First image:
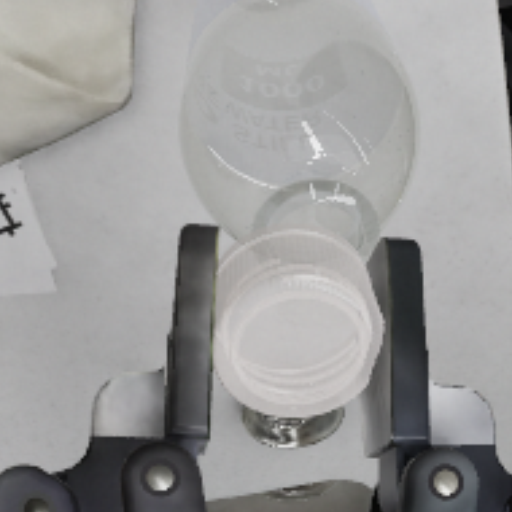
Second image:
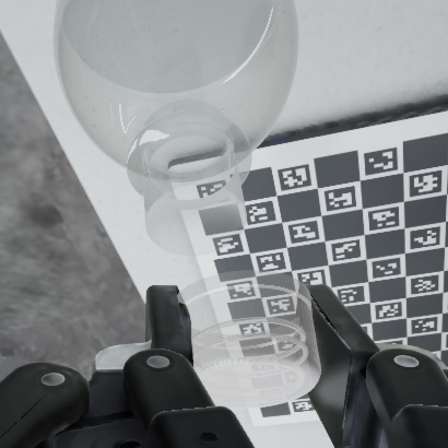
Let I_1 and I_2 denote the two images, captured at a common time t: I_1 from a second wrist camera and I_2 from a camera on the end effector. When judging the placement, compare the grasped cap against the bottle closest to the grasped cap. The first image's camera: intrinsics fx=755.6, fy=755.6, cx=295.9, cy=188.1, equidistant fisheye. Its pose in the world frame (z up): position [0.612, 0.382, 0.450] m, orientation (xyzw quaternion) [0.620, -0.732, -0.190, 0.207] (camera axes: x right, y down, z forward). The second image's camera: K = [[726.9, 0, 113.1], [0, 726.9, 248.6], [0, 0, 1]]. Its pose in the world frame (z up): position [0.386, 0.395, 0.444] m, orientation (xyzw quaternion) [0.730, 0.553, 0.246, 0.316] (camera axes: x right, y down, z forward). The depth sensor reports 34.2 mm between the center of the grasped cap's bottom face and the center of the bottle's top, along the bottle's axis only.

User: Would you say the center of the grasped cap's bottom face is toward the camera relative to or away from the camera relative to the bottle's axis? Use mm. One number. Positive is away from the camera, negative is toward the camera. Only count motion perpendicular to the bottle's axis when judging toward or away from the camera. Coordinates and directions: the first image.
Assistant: -13

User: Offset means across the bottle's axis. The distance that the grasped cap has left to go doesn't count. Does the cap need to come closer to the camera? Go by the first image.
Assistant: No.

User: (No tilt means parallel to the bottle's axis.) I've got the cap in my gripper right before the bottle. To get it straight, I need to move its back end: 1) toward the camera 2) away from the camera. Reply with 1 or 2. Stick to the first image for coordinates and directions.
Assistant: 2

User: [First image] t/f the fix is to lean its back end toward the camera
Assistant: false
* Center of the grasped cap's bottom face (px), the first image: (289, 296)
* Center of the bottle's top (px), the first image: (316, 240)
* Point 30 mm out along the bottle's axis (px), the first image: (329, 326)
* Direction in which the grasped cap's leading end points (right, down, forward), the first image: [-0.09, -0.37, 0.92]
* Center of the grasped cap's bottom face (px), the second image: (240, 304)
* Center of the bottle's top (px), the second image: (189, 168)
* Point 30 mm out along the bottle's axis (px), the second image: (200, 258)
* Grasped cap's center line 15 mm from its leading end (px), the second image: (247, 366)
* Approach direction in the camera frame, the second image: [-0.01, -0.73, 0.68]
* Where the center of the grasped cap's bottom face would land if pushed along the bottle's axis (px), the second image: (223, 201)
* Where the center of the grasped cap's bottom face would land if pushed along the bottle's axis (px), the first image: (280, 198)

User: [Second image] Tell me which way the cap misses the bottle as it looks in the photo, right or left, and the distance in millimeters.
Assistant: Right, 7 millimeters

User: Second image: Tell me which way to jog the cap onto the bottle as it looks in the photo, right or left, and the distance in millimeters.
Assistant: Left, 7 millimeters

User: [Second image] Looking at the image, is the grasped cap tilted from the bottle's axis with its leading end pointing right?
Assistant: Yes
